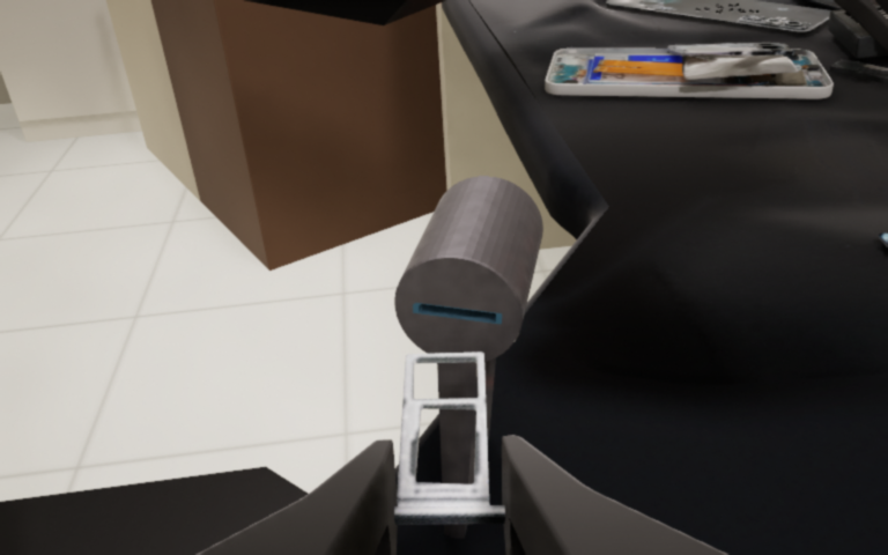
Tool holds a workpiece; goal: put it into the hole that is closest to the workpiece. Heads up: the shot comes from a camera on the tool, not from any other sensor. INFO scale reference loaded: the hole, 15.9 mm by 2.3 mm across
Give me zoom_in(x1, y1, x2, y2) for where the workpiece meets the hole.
zoom_in(260, 205, 610, 555)
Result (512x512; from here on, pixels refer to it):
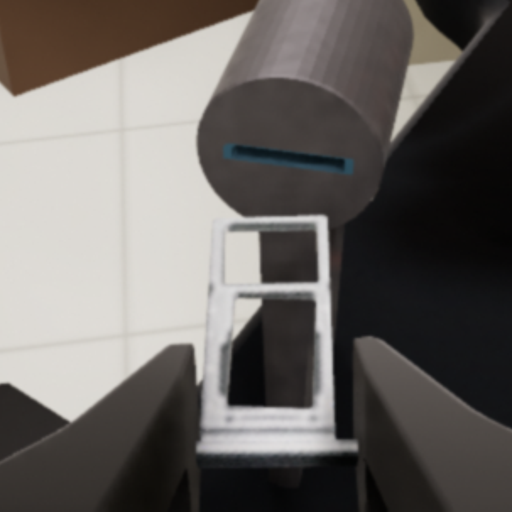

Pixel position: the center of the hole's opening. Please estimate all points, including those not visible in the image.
(287, 158)

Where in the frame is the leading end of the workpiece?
(270, 218)

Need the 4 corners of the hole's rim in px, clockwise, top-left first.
(231, 144), (344, 159), (344, 172), (231, 158)

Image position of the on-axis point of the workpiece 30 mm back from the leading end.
(270, 440)

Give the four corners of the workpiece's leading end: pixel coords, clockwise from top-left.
(212, 216), (327, 214), (327, 220), (213, 222)

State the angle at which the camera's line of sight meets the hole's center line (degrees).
37 degrees

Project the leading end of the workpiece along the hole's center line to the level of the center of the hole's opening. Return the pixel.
(291, 156)

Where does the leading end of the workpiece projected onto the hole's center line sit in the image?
(265, 220)

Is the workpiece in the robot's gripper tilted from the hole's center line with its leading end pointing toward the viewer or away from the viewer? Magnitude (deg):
Toward, 13 degrees

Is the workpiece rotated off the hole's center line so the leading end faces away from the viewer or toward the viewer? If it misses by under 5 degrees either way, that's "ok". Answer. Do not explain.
Toward

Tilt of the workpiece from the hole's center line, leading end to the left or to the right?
Left

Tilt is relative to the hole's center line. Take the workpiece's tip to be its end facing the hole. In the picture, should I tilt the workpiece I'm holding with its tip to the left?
No
